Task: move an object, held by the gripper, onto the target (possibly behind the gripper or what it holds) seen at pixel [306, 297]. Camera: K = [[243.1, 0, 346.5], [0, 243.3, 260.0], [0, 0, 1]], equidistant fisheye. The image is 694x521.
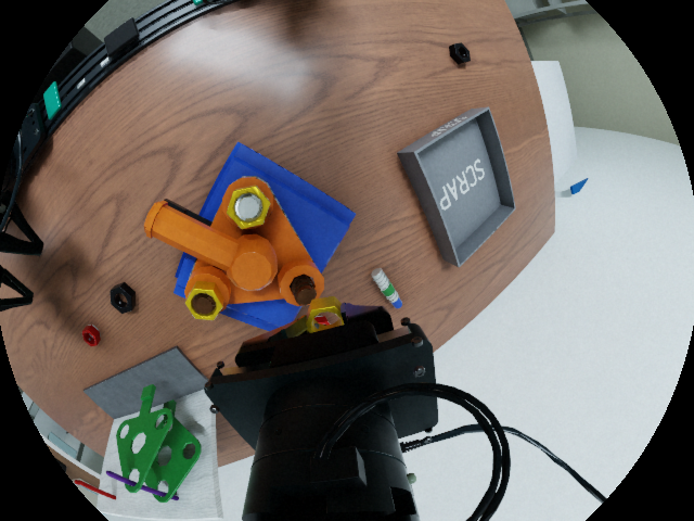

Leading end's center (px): (326, 313)
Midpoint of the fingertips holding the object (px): (327, 317)
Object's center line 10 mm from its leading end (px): (326, 320)
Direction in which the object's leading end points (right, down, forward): [-0.09, -0.34, 0.94]
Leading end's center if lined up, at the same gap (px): (314, 313)
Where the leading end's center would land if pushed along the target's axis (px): (317, 297)
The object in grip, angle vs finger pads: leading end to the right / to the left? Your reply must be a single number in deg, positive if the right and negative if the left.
0
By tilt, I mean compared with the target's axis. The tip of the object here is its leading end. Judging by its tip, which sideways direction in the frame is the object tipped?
Right
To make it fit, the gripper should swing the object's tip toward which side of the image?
Left
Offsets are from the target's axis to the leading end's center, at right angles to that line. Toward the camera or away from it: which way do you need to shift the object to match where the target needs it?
Toward
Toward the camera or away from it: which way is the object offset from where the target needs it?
Away
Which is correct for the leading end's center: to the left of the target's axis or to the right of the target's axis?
Right
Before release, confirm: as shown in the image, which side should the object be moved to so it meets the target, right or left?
Left
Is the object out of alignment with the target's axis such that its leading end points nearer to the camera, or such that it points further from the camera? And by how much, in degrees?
Further, 7°
